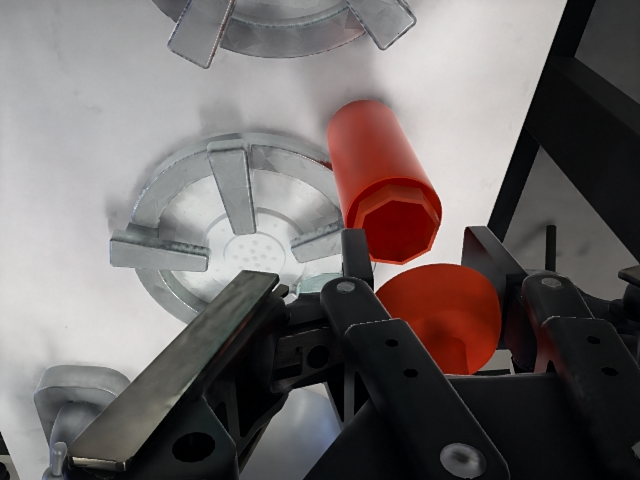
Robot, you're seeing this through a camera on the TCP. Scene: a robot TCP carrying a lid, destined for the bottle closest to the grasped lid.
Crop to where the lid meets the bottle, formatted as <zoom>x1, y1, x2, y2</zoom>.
<zoom>220, 130, 570, 480</zoom>
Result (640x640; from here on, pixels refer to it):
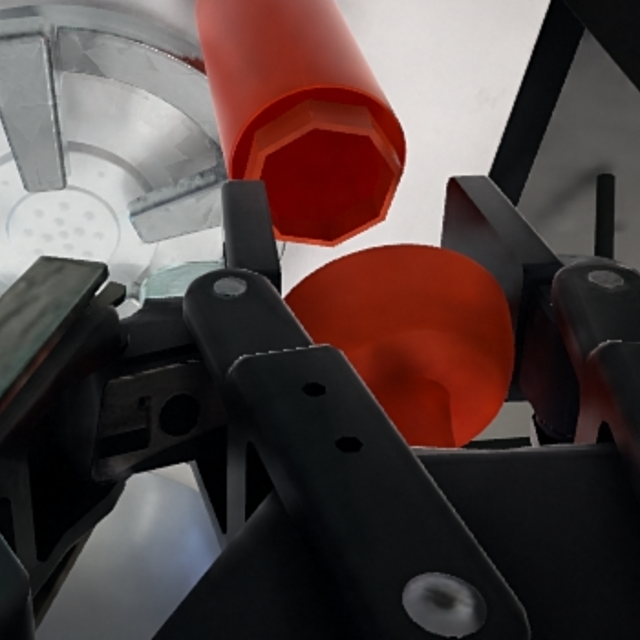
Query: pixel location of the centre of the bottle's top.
(323, 187)
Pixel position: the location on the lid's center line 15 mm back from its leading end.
(407, 415)
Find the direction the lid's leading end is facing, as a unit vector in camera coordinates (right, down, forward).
[-0.03, -0.60, 0.80]
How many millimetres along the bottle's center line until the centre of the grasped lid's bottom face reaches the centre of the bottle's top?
45.1 mm
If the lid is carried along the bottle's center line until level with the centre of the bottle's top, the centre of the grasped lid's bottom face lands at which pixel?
(336, 162)
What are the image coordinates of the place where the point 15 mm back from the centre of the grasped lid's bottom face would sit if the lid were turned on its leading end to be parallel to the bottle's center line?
(407, 414)
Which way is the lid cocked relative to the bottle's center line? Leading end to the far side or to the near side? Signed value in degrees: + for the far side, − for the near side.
-1
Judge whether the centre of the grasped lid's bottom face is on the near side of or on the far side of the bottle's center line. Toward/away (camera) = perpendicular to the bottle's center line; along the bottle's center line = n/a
Near side
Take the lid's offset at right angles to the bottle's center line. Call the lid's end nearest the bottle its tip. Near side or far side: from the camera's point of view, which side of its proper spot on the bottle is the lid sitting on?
Near side
